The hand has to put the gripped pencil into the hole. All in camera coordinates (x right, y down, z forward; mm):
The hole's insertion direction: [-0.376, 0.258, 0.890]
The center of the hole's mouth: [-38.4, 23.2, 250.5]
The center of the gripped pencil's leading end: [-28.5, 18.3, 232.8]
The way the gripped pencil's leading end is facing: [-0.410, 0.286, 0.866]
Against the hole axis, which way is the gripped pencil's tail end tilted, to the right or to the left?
right

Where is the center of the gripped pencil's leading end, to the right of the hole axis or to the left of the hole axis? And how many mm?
2.3 mm right

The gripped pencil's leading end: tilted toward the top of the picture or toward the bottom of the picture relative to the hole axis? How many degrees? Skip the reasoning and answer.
1.9° down
